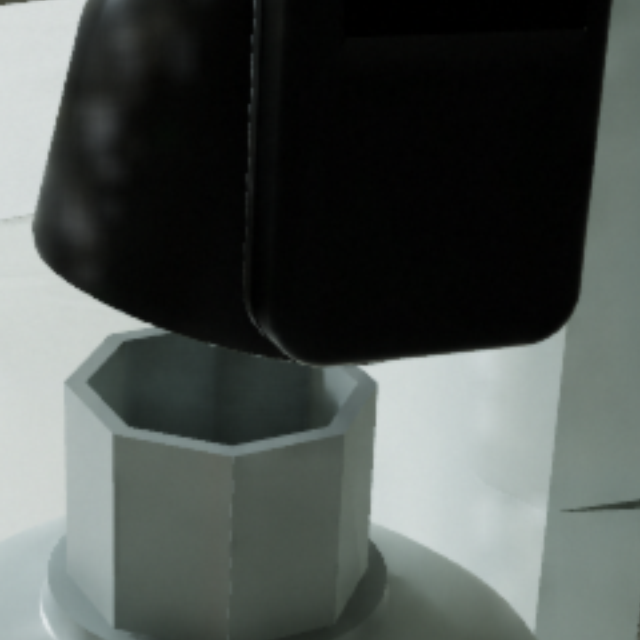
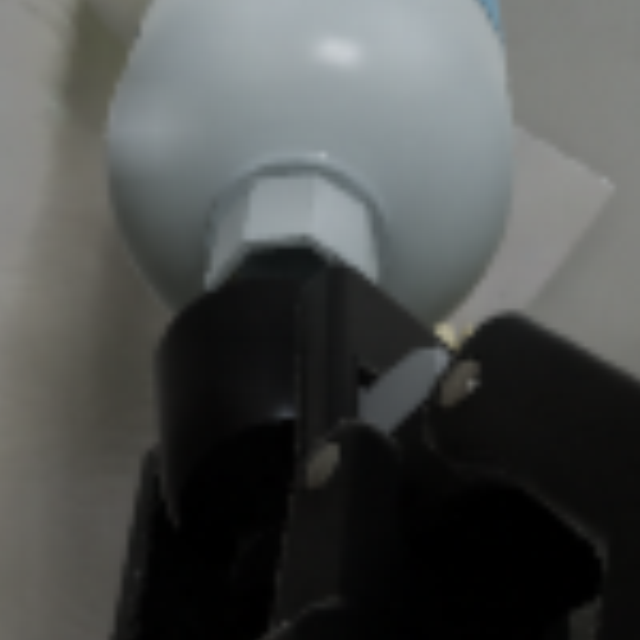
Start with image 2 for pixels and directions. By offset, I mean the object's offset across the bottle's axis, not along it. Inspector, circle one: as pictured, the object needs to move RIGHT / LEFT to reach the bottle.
Right
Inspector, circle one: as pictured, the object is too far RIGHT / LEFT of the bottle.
Left
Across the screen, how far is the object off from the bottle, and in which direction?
3 mm to the left
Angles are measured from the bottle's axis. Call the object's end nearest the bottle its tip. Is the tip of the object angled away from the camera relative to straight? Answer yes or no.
no
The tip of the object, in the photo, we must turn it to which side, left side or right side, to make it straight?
right
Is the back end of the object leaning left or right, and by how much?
Right, 13.6°
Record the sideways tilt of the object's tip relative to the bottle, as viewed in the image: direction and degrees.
Left, 13.6°
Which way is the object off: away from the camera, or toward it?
away
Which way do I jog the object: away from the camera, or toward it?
toward
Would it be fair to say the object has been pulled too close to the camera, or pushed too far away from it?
pushed
